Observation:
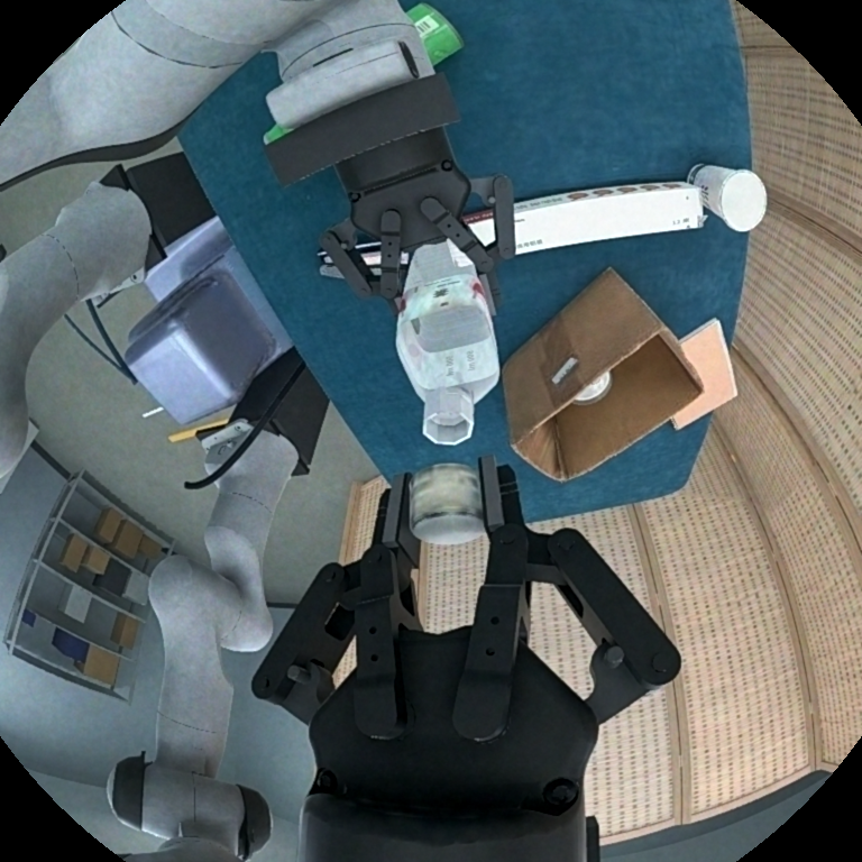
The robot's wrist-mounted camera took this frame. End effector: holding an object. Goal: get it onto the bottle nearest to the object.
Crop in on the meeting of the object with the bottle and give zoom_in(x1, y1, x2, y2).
zoom_in(360, 360, 570, 570)
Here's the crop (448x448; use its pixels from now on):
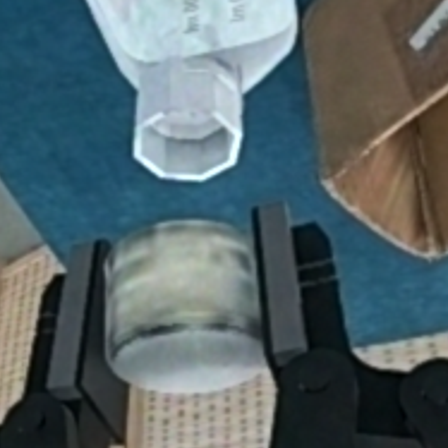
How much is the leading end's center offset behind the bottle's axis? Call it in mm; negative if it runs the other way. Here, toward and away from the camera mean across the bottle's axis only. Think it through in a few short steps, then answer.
Leading end at [186, 266], bottle at [186, 145]
Gap along the axis ≈ 38.9 mm
Pushed straight on, it lands at [185, 126]
Its miss has a component of 18.6 px toward the viewer
Scale that way ≈ 2.97 px/mm
Offset = 18.6 / 2.97 = 6.3 mm
Answer: -6.3
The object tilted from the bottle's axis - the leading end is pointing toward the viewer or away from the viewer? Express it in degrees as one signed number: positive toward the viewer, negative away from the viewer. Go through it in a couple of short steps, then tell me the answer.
If it were straight, the object would be seen about 56° from end-on
It's seen about 58° from end-on
Its back end leans 58 - 56 = 2° away from the viewer, so its leading end points toward the viewer
Answer: 2
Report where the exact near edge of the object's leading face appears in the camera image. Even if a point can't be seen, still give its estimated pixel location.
[186, 219]
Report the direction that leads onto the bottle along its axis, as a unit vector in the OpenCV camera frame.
[0.03, -0.73, 0.68]
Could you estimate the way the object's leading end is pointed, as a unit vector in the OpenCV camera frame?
[-0.02, -0.76, 0.65]
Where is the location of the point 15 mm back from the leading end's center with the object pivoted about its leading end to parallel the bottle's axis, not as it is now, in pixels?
[186, 332]
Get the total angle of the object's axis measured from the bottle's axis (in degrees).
3
